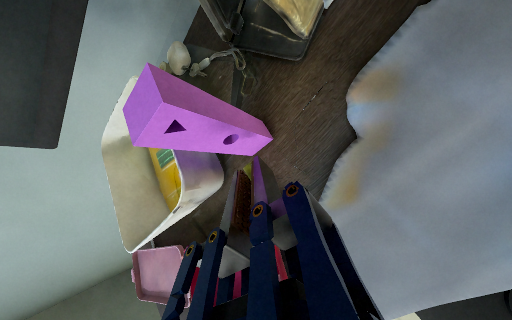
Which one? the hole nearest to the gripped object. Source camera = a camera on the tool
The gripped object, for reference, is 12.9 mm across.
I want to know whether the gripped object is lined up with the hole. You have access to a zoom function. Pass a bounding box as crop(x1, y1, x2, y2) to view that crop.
crop(180, 100, 280, 200)
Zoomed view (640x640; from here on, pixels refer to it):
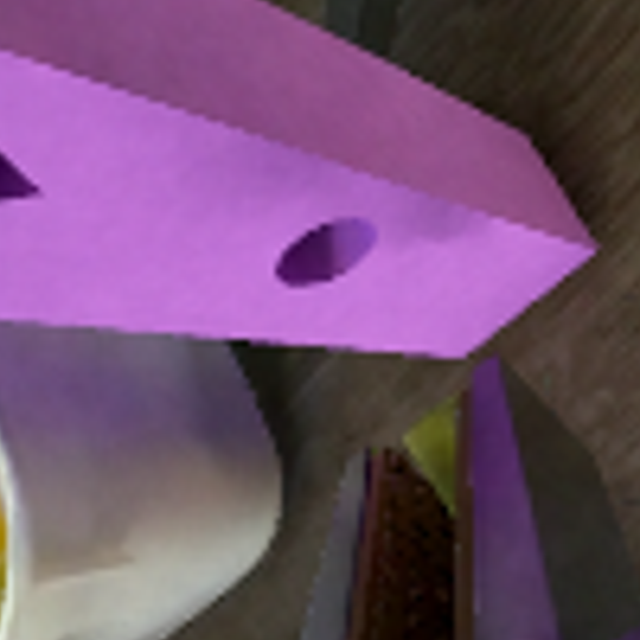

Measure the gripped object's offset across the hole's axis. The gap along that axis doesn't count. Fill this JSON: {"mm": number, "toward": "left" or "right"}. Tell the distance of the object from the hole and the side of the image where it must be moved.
{"mm": 3, "toward": "left"}

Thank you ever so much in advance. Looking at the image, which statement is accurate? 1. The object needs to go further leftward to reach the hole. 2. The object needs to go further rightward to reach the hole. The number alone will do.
1

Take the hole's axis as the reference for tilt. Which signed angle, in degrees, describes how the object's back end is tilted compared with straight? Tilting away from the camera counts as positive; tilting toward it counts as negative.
+10°
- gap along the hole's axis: 29 mm
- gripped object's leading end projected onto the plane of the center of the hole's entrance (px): (348, 243)
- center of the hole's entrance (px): (327, 253)
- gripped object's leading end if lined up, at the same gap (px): (416, 421)
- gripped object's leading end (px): (439, 410)
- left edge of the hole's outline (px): (277, 279)
